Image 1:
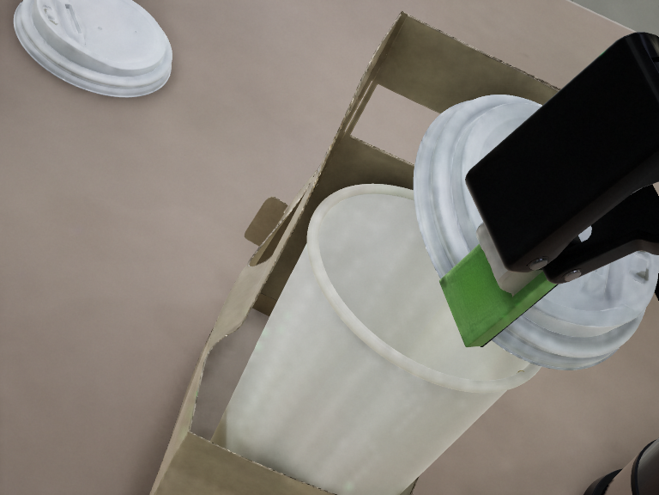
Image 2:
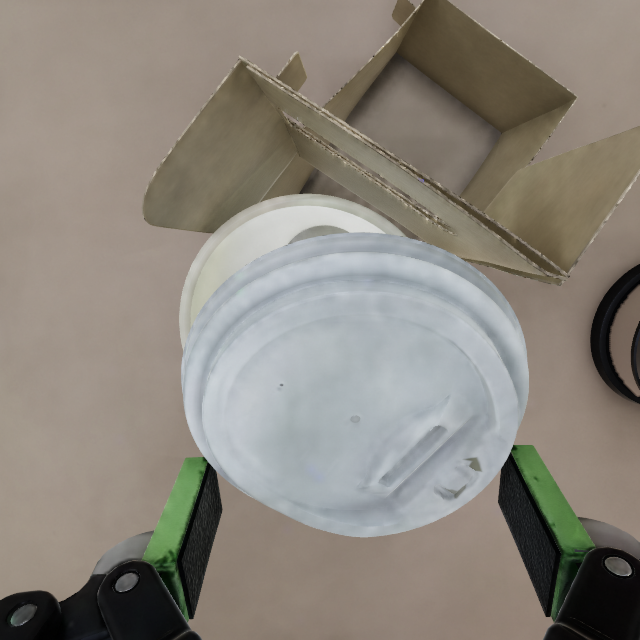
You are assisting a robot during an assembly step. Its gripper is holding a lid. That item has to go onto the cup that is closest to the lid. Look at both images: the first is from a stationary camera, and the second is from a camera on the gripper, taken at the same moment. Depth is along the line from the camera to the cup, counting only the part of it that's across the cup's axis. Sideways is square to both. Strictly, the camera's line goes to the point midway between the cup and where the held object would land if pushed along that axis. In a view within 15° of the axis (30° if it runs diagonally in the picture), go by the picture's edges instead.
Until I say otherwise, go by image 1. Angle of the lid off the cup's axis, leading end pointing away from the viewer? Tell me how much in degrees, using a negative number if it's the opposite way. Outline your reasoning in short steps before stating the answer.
Leading end at (530, 231)
10 mm back along its center line: (552, 218)
If it were straight, that would be at (547, 209)
The difference has a component of 2.8 px toward the viewer
At about 1.64 px/mm, that's 2.8 / 1.64 = 1.7 mm
Its tail end leans asin(1.7 / 10) = 10° that way, so its leading end points away from the viewer
So: 10
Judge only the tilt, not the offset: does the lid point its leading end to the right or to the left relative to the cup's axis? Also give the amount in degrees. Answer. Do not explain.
16° left
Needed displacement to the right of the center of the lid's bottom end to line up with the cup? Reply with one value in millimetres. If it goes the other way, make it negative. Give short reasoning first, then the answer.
Leading end at (530, 231), cup at (434, 277)
Gap along the axis ≈ 33.1 mm
Pushed straight on, it lands at (478, 299)
Its miss has a component of 47.6 px to the right
Scale that way ≈ 3.05 px/mm
Offset = 47.6 / 3.05 = 15.6 mm
So: -15.6
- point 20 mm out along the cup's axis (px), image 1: (464, 236)
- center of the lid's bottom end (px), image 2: (352, 392)
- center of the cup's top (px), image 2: (310, 330)
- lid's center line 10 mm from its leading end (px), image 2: (354, 418)
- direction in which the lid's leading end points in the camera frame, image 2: [0.00, -0.52, 0.85]
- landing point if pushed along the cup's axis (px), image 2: (350, 357)
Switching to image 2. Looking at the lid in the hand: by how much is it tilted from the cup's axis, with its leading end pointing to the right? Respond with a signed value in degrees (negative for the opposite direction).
-3
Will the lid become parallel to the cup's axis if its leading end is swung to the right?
yes
